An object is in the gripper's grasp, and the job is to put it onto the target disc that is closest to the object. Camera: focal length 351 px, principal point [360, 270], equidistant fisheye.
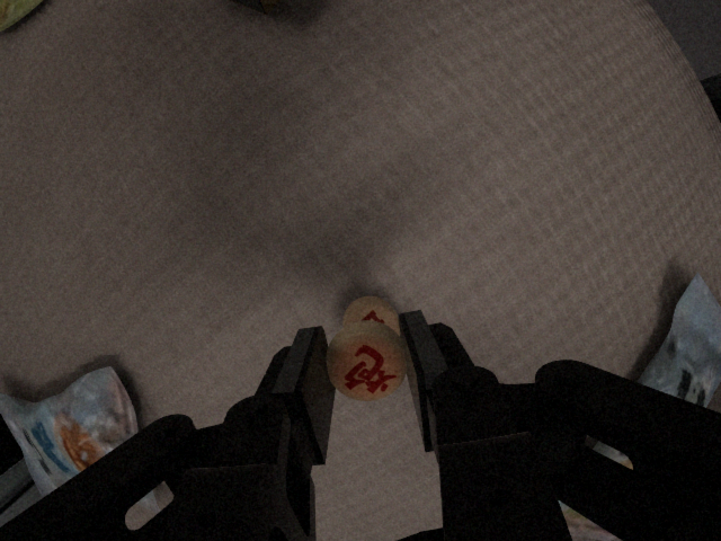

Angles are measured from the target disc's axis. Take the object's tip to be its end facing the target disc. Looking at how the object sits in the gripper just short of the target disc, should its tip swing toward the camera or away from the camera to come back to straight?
Its tip should swing 5° away from the camera.
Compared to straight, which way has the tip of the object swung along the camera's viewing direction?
Toward the camera
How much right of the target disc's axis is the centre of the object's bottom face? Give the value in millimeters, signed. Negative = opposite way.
-2
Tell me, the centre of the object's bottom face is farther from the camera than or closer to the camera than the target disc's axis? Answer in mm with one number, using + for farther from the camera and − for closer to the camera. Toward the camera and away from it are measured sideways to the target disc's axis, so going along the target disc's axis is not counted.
-5
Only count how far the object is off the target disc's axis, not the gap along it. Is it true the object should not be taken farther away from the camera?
No
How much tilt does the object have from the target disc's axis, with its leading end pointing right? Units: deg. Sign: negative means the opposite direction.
0
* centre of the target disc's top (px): [372, 332]
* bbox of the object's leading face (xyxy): [329, 318, 403, 384]
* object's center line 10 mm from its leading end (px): [367, 368]
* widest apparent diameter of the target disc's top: 56 px
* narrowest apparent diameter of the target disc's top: 52 px
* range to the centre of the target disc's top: 14.6 cm
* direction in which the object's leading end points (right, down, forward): [0.01, -0.23, 0.97]
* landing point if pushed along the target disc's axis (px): [366, 321]
